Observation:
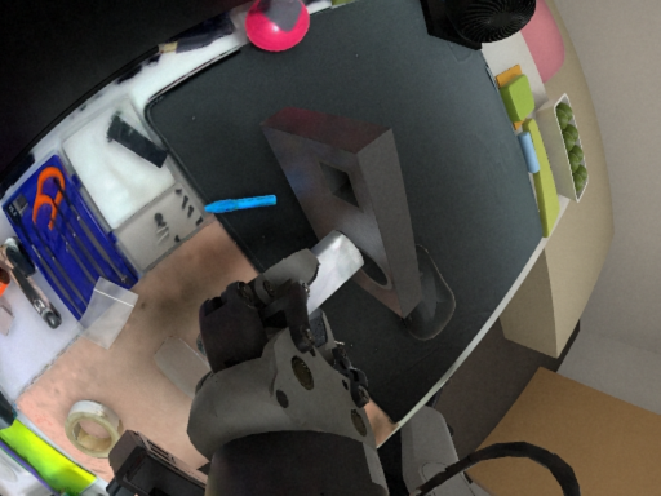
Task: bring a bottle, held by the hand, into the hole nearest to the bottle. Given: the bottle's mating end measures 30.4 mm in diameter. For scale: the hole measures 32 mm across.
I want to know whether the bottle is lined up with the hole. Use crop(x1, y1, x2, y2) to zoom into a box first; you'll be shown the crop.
crop(290, 180, 420, 310)
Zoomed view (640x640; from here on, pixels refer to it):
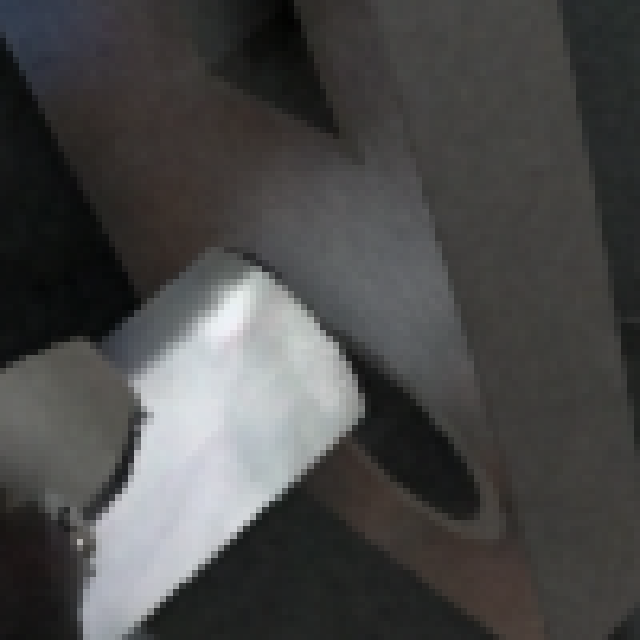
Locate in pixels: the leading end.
(293, 324)
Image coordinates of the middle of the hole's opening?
(394, 434)
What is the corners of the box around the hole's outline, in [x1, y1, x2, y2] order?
[309, 343, 481, 521]
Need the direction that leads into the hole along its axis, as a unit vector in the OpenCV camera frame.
[0.73, -0.64, 0.25]
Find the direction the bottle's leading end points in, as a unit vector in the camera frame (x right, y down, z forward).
[0.73, -0.64, 0.26]
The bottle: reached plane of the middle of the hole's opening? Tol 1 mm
yes
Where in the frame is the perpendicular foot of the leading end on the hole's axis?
(392, 435)
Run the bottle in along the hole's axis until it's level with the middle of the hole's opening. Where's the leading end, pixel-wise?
(294, 323)
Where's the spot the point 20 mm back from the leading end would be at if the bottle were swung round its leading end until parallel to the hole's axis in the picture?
(184, 420)
